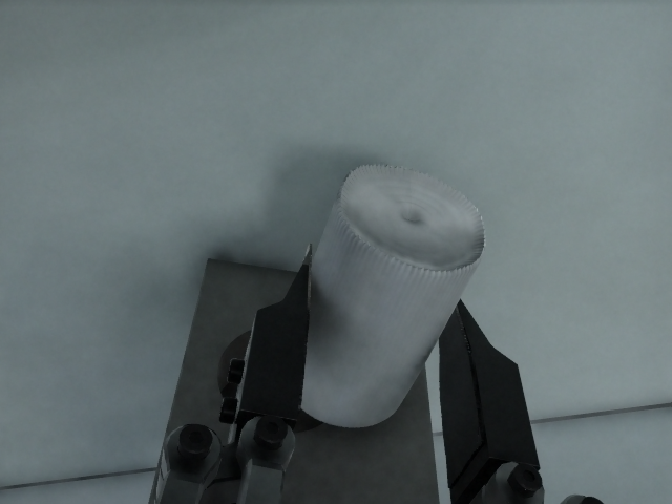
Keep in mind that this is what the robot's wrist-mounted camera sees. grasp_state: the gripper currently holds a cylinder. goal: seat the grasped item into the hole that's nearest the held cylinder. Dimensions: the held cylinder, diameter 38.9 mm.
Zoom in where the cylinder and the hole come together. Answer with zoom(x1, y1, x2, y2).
zoom(140, 124, 520, 504)
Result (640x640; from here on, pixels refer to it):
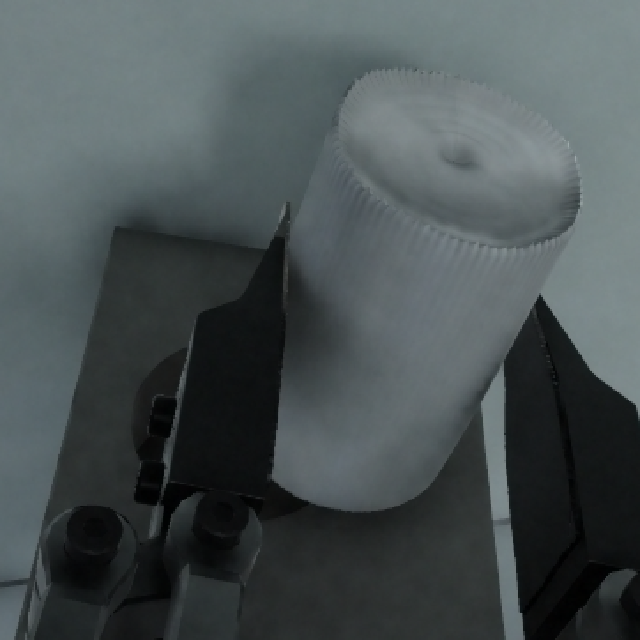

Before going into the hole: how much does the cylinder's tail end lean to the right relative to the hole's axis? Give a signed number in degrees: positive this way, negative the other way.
4

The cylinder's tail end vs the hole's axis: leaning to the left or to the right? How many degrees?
4° right

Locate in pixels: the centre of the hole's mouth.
(241, 423)

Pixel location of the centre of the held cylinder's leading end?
(339, 420)

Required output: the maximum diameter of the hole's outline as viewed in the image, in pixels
218

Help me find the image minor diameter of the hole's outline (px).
180

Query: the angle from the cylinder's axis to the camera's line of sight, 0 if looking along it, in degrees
39

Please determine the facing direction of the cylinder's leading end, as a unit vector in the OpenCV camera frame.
[-0.26, 0.71, 0.66]

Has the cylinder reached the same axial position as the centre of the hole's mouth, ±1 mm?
no

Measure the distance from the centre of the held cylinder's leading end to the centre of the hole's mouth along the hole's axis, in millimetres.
7.9
